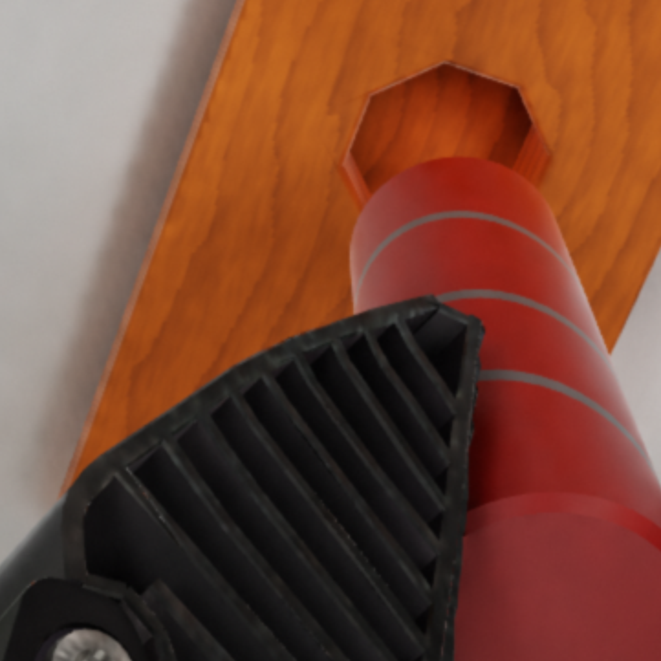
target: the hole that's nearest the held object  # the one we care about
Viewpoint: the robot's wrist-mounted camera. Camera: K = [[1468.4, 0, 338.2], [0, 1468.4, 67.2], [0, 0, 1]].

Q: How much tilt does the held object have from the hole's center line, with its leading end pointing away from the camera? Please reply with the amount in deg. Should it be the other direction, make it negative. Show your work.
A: If it were straight, the held object would be seen about 26° from end-on
It's seen about 27° from end-on
Its tail end leans 27 - 26 = 1° farther from the camera, so its leading end points closer to the camera
=> -1
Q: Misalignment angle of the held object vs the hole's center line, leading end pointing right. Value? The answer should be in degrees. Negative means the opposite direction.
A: 1
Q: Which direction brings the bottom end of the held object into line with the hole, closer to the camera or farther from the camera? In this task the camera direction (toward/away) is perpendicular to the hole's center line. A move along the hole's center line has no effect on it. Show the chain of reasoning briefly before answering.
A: Leading end at (454, 250), hole at (447, 163)
Gap along the axis ≈ 30.6 mm
Pushed straight in, it lands at (429, 154)
Its miss has a component of 13.9 px closer to the camera
Scale that way ≈ 6.92 px/mm
Offset = 13.9 / 6.92 = 2.0 mm
=> Farther
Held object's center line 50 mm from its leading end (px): (517, 521)
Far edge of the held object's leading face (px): (478, 339)
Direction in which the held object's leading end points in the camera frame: [-0.03, -0.33, 0.94]
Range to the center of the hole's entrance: 19.8 cm
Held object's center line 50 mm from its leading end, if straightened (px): (521, 507)
